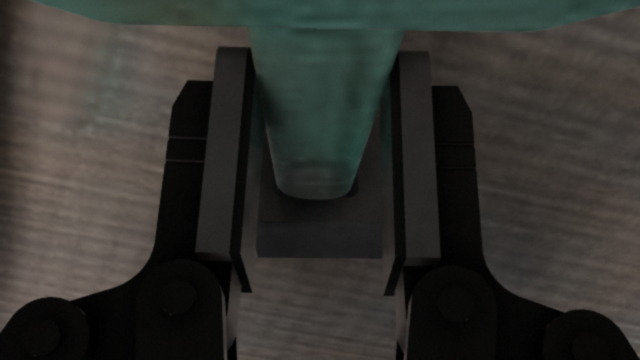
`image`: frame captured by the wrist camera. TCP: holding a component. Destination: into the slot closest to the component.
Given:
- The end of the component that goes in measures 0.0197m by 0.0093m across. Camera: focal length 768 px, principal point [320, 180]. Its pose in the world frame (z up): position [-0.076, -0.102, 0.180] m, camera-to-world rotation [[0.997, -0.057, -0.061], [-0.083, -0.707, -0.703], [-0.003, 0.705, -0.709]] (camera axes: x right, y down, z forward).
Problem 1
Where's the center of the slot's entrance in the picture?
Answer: [315, 177]
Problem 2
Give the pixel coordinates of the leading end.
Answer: [314, 183]
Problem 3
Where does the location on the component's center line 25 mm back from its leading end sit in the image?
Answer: [317, 144]
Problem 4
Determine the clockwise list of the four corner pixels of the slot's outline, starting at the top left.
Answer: [273, 157], [358, 157], [358, 197], [272, 196]
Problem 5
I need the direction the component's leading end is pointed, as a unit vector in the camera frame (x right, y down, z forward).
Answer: [-0.03, 0.34, 0.94]
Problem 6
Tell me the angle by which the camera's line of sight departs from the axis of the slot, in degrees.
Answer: 19.8
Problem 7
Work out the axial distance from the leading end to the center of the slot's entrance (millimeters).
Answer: 0
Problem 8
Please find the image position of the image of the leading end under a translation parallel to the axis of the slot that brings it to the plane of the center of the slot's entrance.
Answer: [314, 183]
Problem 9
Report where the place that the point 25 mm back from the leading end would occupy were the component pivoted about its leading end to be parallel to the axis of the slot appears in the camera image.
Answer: [315, 144]
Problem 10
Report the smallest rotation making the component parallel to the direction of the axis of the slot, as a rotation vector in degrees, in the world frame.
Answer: [0, 0, 1]
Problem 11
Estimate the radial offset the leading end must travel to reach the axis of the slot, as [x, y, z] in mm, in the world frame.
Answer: [0.3, 0.7, -1.5]
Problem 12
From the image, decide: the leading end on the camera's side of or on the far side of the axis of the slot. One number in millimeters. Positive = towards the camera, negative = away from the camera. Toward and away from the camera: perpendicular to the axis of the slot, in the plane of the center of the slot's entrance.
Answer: 2
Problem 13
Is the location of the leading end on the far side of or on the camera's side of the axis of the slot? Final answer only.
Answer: Camera's side
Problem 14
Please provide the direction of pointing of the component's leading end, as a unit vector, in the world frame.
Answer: [-0.10, -0.90, -0.43]
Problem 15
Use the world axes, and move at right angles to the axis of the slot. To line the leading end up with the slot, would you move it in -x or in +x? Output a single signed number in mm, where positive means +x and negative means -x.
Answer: 0
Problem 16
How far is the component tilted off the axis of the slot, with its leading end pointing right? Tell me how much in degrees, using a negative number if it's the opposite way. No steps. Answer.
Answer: -0.8
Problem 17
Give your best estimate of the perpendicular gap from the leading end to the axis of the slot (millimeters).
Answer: 2
